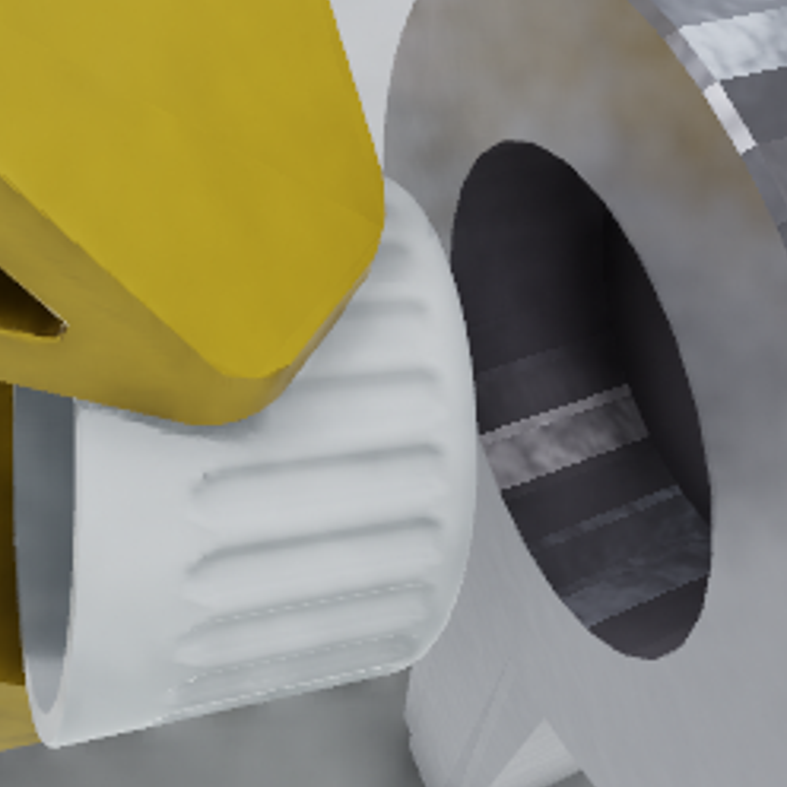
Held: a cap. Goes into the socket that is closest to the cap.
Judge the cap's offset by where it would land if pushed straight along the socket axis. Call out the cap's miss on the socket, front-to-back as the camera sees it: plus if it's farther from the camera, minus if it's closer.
+8.0 mm
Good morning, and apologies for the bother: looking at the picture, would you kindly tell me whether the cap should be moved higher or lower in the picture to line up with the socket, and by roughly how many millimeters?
Lower, by 2.3 mm
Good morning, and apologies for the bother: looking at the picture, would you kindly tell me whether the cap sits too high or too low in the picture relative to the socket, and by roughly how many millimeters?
Too high, by 2.3 mm
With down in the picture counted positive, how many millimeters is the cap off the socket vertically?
-2.3 mm
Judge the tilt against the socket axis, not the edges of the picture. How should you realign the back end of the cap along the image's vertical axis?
Tilt it down
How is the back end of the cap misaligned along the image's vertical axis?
Tilted up
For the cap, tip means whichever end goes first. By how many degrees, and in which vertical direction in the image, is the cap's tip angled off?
11° down
